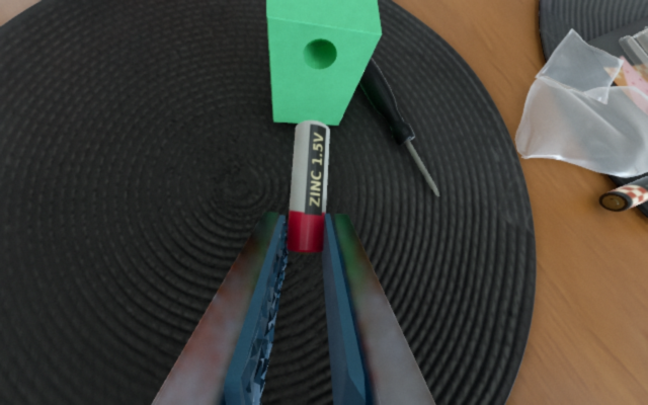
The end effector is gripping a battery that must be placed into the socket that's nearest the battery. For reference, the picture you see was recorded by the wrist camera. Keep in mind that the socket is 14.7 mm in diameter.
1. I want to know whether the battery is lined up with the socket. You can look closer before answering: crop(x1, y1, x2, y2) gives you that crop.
crop(200, 0, 490, 290)
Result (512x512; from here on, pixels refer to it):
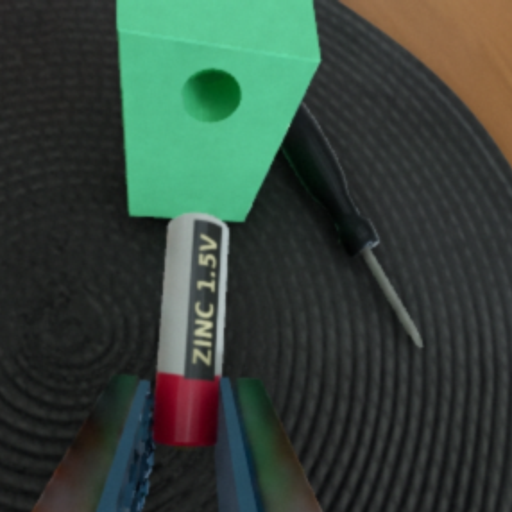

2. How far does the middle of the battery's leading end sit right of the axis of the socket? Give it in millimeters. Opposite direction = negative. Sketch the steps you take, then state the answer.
Leading end at (198, 226), socket at (211, 97)
Gap along the axis ≈ 33.1 mm
Pushed straight in, it lands at (191, 105)
Its miss has a component of 20.1 px left
Scale that way ≈ 4.04 px/mm
Offset = 20.1 / 4.04 = 5.0 mm
Answer: -5.0

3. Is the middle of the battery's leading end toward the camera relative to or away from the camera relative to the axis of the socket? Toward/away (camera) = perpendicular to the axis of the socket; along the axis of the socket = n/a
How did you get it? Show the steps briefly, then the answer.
Leading end at (198, 226), socket at (211, 97)
Gap along the axis ≈ 33.1 mm
Pushed straight in, it lands at (191, 105)
Its miss has a component of 6.0 px away from the camera
Scale that way ≈ 3.55 px/mm
Offset = 6.0 / 3.55 = 1.7 mm
Answer: away

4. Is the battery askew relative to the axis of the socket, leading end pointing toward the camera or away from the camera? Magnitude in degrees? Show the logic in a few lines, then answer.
If it were straight, the battery would be seen about 59° from end-on
It's seen about 61° from end-on
Its back end leans 61 - 59 = 2° away from the camera, so its leading end points toward the camera
Answer: toward, 2 degrees

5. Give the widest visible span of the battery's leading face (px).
61 px

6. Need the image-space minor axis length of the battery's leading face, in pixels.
31 px

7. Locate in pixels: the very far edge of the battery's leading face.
(200, 240)

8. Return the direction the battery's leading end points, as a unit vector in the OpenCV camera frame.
[0.05, -0.99, 0.16]

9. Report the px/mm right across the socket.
4.1

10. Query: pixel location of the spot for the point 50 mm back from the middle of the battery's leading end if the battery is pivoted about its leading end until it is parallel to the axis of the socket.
(211, 446)
